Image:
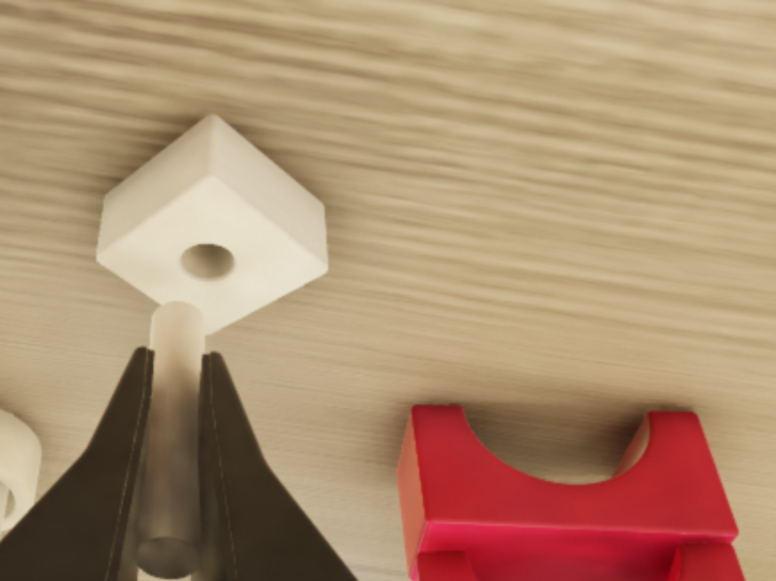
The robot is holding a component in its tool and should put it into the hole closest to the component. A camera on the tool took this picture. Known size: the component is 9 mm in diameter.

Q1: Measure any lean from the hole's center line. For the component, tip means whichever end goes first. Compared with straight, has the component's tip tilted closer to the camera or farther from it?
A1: Farther from the camera.

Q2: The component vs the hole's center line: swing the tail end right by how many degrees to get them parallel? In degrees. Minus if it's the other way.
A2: -1

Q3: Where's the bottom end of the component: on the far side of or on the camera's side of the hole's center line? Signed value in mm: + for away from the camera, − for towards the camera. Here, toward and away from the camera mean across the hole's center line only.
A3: 3.5
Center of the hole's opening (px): (207, 264)
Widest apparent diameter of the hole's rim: 55 px
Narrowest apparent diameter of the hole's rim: 37 px

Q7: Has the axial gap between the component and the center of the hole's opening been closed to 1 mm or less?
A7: No
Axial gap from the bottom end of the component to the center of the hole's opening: 10.0 mm
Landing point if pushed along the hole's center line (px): (181, 276)
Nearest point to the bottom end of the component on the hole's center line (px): (205, 308)
